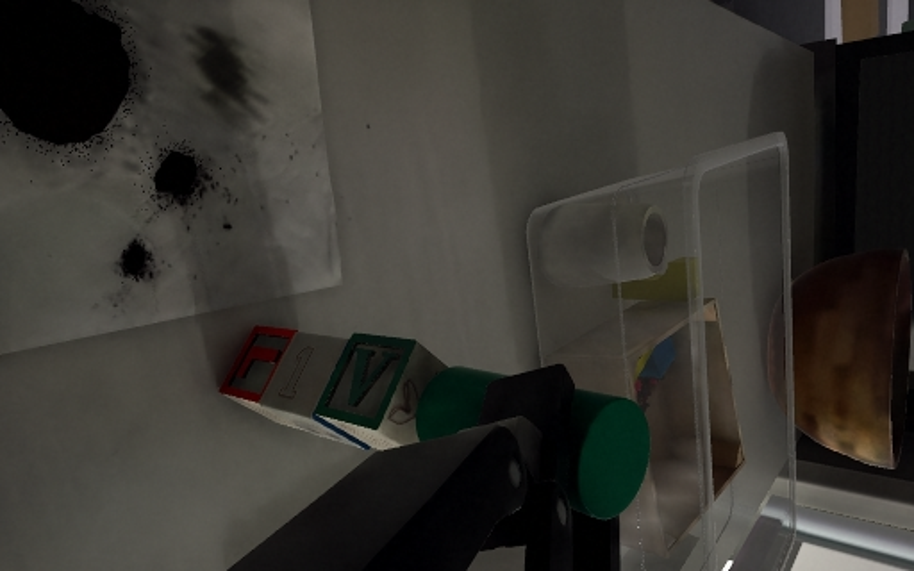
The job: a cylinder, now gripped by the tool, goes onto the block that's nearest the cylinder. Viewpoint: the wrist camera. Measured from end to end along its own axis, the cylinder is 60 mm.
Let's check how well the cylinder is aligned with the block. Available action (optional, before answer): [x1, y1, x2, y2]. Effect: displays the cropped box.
[240, 111, 700, 571]
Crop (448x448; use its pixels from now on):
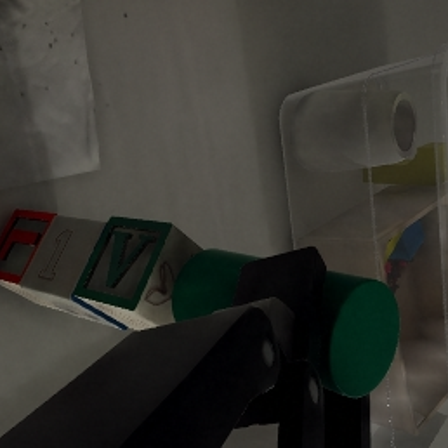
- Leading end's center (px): (207, 293)

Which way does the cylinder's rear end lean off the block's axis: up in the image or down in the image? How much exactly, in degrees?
3° down

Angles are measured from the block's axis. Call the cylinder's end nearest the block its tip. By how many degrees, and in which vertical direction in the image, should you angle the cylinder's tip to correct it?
3° down
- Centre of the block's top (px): (181, 285)
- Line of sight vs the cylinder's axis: 42°
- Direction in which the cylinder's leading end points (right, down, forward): [-0.64, -0.04, 0.76]

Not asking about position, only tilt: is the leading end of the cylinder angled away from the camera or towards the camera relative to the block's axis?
Away

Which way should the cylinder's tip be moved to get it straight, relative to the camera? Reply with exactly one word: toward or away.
toward
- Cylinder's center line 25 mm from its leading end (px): (262, 310)
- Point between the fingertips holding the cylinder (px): (306, 304)
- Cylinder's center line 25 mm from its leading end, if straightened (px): (272, 307)
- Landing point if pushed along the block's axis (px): (188, 289)

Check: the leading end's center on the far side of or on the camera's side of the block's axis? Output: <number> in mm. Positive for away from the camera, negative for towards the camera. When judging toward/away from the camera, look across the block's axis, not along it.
3.5

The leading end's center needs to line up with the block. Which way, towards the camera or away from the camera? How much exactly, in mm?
3.5 mm towards
